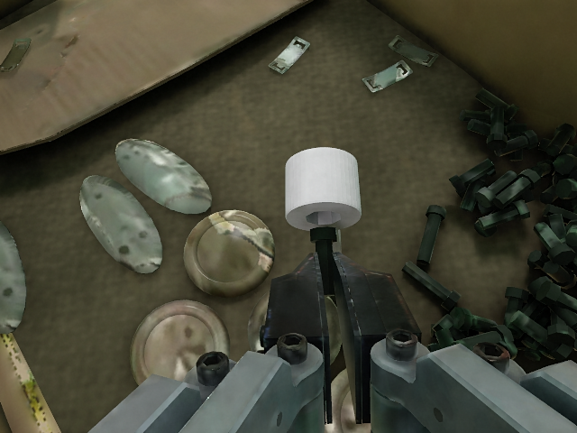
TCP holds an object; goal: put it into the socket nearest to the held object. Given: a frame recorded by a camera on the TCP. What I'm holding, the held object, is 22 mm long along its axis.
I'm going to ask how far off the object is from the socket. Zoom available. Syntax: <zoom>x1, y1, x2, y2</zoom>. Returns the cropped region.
<zoom>240, 170, 400, 330</zoom>
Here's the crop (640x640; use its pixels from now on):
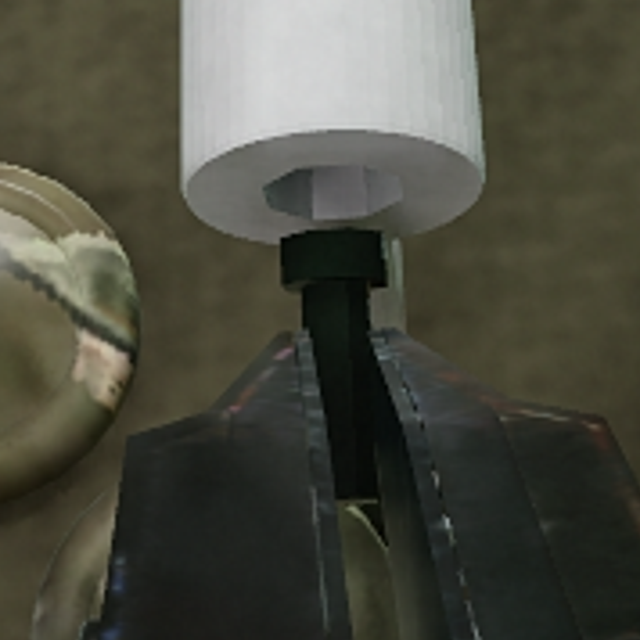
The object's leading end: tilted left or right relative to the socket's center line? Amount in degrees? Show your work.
Leading end at (332, 238)
20 mm back along its center line: (345, 481)
If it were straight, that would be at (342, 475)
The difference has a component of 2.6 px right
At about 12.61 px/mm, that's 2.6 / 12.61 = 0.2 mm
Its tail end leans asin(0.2 / 20) = 1° that way, so its leading end points left
Answer: left, 1°
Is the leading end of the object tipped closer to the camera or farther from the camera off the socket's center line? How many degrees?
closer, 10°
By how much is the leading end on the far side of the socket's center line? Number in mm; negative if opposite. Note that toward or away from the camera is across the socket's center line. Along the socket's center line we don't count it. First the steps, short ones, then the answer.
Leading end at (332, 238), socket at (332, 193)
Gap along the axis ≈ 3.0 mm
Pushed straight in, it lands at (331, 205)
Its miss has a component of 12.1 px farther from the camera
Scale that way ≈ 4.68 px/mm
Offset = 12.1 / 4.68 = 2.6 mm
Answer: 2.6
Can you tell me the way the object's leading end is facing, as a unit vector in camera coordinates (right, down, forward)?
[-0.03, -0.97, 0.23]
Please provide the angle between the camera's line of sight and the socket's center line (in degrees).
67°
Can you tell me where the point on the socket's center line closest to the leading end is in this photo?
(334, 227)
